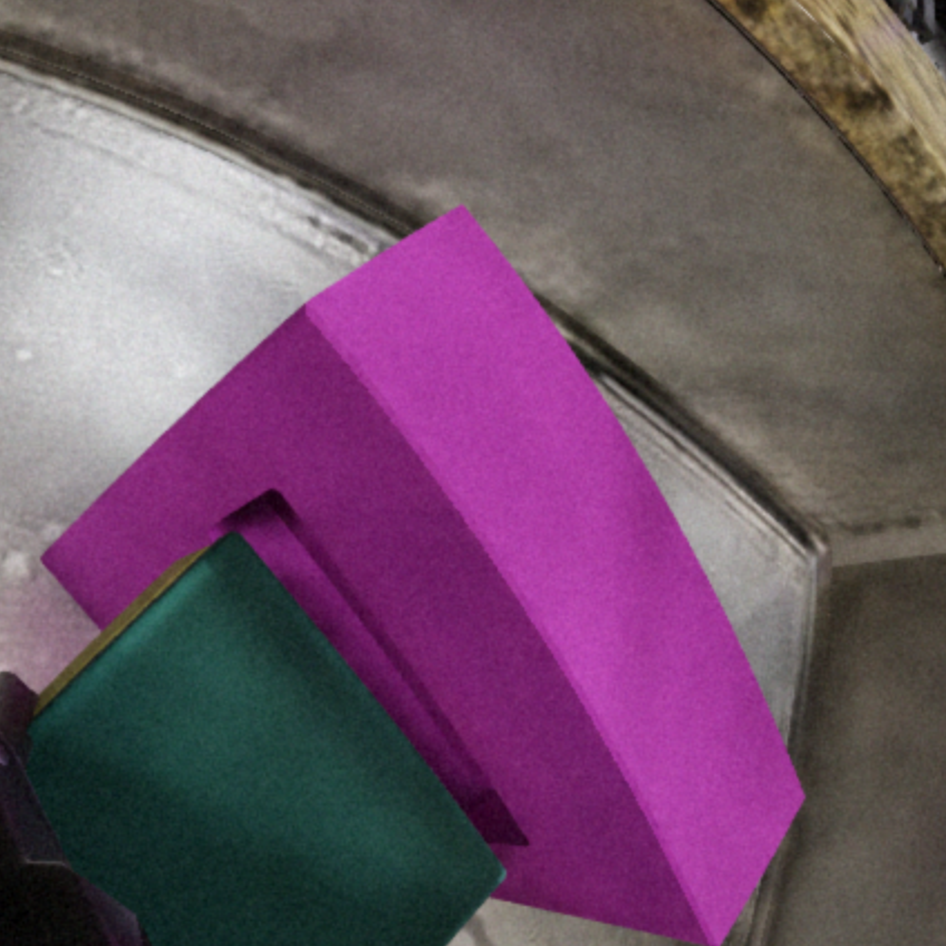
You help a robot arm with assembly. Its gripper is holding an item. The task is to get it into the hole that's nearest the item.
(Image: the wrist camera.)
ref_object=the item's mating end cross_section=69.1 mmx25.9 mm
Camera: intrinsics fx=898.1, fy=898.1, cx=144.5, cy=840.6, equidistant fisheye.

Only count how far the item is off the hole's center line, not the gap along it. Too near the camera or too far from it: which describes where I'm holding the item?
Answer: Too near the camera.
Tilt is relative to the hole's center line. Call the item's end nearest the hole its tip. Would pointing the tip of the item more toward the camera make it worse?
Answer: Yes
